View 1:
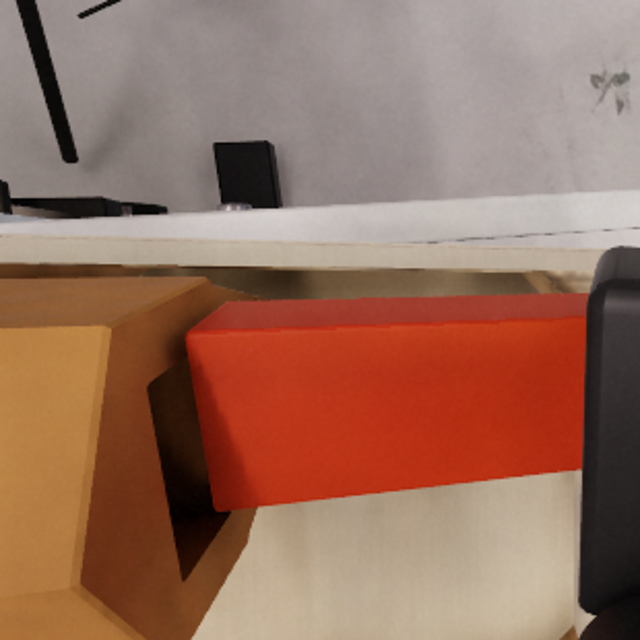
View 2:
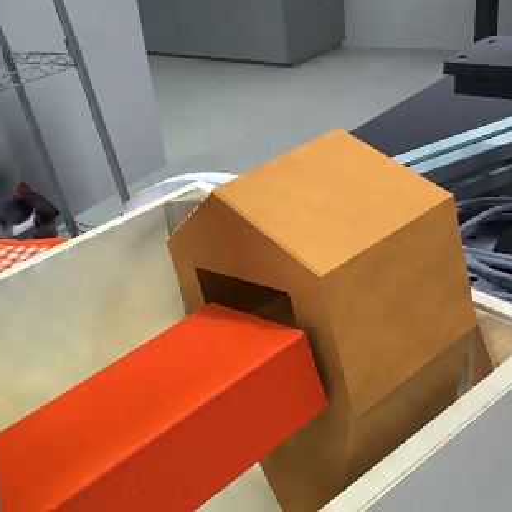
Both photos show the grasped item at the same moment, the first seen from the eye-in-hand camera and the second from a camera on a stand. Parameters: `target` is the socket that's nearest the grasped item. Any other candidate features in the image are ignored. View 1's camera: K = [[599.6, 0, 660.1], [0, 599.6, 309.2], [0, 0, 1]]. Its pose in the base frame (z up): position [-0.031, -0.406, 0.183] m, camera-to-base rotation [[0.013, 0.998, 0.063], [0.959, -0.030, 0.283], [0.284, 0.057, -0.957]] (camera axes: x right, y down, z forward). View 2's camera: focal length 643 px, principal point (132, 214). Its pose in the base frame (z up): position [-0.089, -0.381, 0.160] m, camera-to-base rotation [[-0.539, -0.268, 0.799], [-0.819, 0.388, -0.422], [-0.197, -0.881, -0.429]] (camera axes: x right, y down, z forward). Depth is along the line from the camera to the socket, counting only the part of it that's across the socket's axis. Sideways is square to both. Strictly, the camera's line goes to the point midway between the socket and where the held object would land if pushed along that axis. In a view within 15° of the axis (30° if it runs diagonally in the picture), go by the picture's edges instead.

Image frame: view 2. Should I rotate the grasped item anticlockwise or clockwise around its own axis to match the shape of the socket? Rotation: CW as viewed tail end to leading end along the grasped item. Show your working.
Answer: Across its leading end, its midline runs from (254, 313) to (277, 384)
Matched to the socket, that would run from (254, 314) to (276, 384)
So it's rolled about 2° anticlockwise
Final answer: clockwise
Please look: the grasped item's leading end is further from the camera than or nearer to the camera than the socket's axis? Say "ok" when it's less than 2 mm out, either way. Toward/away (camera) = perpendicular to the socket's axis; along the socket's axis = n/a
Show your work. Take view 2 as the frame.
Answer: View 2: leading end at (266, 349), socket at (247, 317)
View 1: leading end at (219, 403), socket at (194, 457)
Let g be the gap along the axis, d the offset away from view 2's camera, and s the offset downward in view 2
s ≈ 7.0 mm
In view 2 it looks 0.4 mm out along the axis: 0.87 g + 0.49 d - 0.02 s = 0.4
In view 1 it looks -7.6 mm across the axis (down is positive): 0.52 d - 0.86 s = -7.6
Solving: g = 2.3 mm, d = -3.0 mm
Final answer: nearer
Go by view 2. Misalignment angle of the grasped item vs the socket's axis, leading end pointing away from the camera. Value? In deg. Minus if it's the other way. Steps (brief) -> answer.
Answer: Leading end at (266, 349)
30 mm back along its center line: (139, 436)
If it were straight, that would be at (138, 433)
The difference has a component of 1.0 px further from the camera
At about 1.66 px/mm, that's 1.0 / 1.66 = 0.6 mm
Its tail end leans asin(0.6 / 30) = 1° that way, so its leading end points nearer to the camera
Final answer: -1
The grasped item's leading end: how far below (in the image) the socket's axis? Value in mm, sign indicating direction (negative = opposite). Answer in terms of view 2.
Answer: 7.0
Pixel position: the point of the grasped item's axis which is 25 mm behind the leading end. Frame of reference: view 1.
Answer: (401, 390)
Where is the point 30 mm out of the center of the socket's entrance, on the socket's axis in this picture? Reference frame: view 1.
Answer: (418, 438)
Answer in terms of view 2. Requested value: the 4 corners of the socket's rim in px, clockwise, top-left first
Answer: (194, 266), (288, 292), (311, 377), (215, 336)
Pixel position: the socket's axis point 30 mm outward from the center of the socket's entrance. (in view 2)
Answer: (124, 393)
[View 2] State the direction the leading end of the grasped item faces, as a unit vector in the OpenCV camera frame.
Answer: [0.81, -0.41, 0.41]
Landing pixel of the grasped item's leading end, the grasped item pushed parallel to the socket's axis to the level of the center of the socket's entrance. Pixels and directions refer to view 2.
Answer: (274, 344)
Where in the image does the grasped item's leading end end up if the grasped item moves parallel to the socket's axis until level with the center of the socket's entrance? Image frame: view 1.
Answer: (200, 404)
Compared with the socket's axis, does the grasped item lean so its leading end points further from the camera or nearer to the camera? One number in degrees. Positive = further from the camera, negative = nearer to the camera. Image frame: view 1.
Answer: -2
